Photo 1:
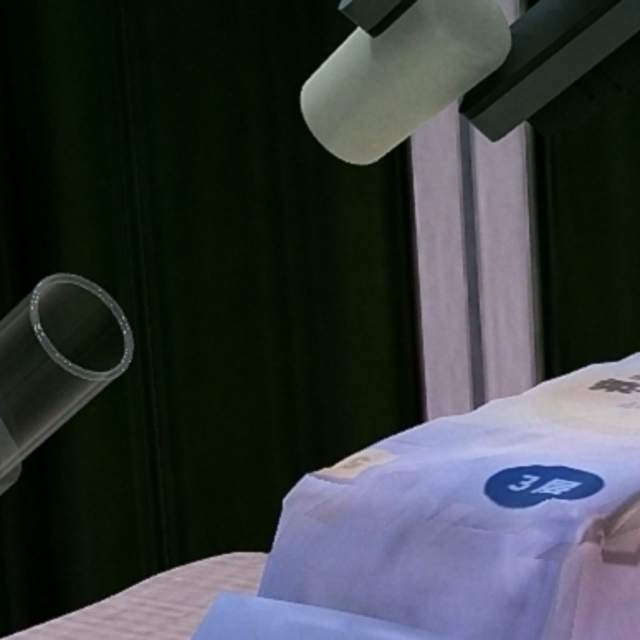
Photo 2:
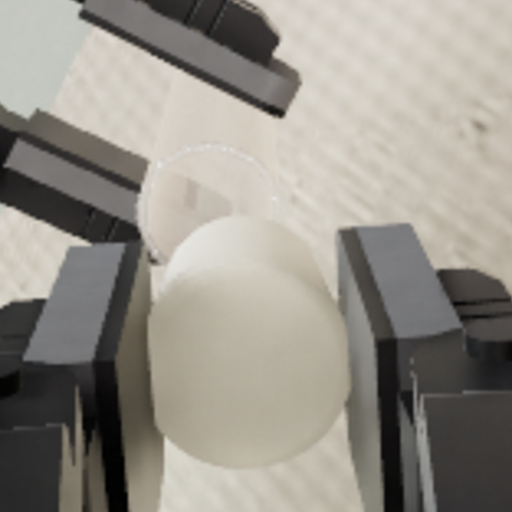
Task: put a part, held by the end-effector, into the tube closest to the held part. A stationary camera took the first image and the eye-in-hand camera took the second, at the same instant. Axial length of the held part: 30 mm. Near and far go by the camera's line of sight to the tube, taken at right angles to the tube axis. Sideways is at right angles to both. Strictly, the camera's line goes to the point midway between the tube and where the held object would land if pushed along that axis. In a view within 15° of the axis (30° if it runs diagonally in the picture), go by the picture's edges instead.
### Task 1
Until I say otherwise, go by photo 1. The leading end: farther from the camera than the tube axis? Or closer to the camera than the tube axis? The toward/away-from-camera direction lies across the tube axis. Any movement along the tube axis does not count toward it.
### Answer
farther

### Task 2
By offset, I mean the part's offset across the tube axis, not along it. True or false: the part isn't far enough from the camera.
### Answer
False
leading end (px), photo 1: (339, 123)
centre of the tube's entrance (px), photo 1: (83, 325)
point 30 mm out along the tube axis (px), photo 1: (186, 229)
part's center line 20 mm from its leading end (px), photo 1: (421, 49)
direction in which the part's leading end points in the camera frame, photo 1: [-0.57, 0.50, 0.66]
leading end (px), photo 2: (243, 288)
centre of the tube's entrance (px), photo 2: (210, 214)
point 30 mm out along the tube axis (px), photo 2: (205, 267)
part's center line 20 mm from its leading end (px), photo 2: (245, 339)
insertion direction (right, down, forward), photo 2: [-0.11, -0.23, 0.97]
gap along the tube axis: 61.2 mm
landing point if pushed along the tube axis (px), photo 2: (244, 174)
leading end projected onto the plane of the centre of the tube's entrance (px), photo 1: (118, 324)
